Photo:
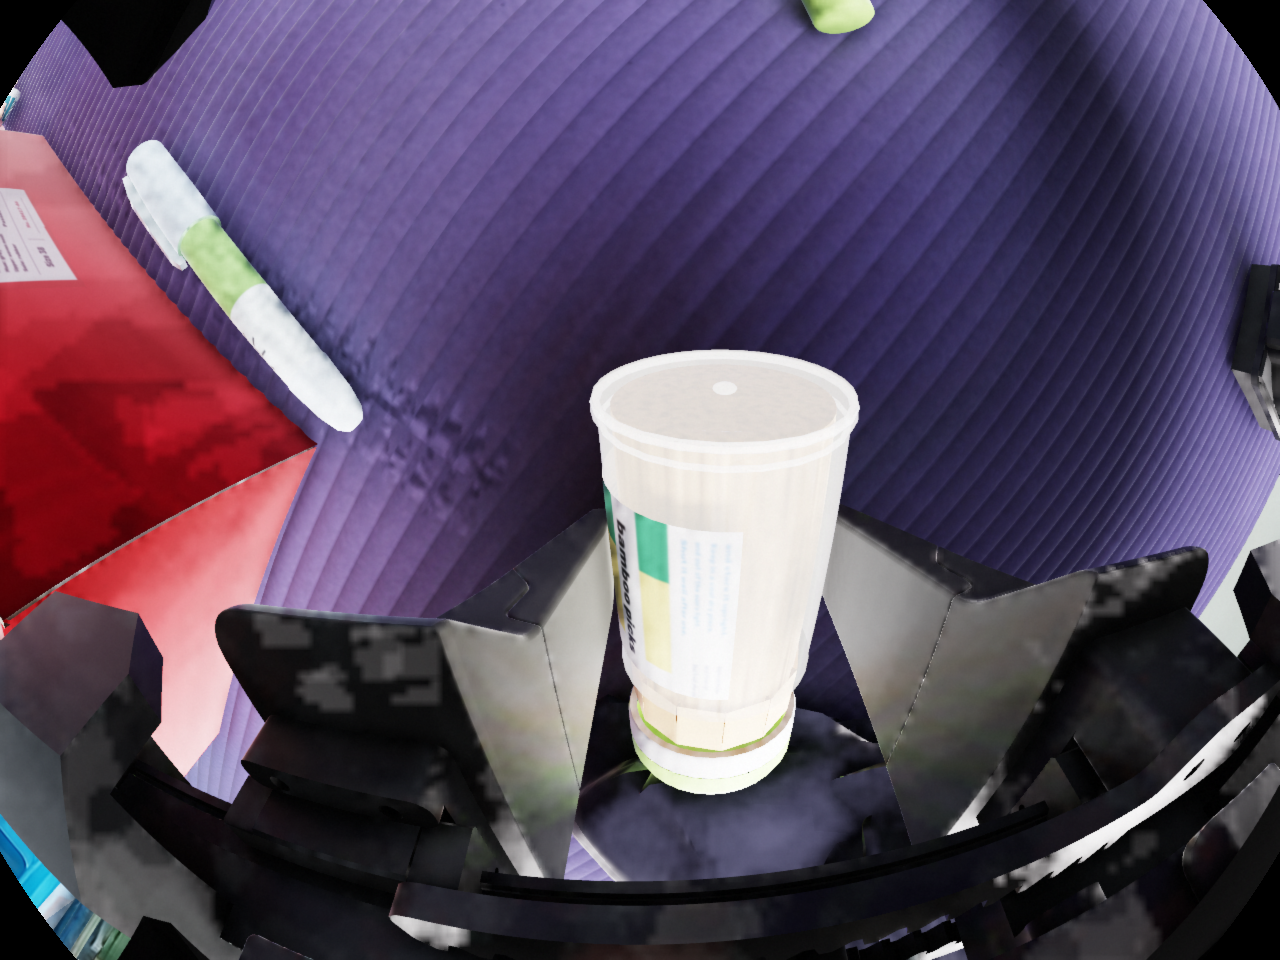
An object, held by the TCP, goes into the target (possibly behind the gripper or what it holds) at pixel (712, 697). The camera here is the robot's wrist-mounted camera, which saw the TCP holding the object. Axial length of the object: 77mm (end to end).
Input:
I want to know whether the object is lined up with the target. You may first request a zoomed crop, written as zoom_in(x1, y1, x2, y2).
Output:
zoom_in(390, 180, 1070, 860)
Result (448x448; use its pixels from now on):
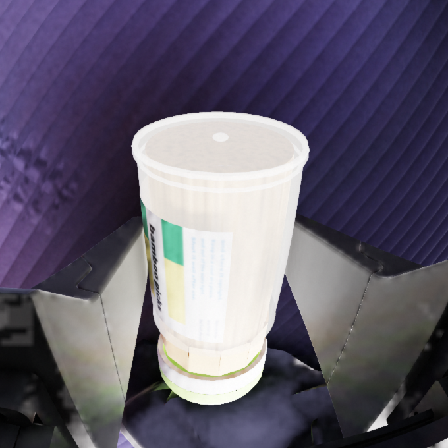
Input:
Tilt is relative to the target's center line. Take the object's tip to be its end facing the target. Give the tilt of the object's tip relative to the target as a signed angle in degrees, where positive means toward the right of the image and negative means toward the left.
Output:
-2°
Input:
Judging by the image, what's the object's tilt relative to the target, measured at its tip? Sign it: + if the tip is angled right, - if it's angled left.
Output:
-2°
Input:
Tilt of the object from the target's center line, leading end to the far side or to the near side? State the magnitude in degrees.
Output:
far side, 12°
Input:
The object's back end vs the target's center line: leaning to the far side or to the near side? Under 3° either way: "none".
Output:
near side
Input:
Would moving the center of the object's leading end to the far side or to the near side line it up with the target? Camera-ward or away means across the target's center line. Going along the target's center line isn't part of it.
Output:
far side
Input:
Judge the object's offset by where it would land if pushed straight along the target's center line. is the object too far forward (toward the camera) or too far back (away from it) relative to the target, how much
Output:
too far forward, 5.3 mm
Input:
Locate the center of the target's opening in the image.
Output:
(212, 340)
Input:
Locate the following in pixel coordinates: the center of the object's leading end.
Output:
(212, 332)
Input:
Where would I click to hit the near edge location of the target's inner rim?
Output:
(211, 377)
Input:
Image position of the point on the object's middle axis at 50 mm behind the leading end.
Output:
(218, 224)
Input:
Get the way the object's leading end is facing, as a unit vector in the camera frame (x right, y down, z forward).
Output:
[0.06, 0.87, 0.50]
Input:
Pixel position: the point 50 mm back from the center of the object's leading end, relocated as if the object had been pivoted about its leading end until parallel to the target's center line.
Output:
(213, 209)
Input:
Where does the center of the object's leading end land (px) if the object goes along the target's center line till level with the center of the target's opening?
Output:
(212, 349)
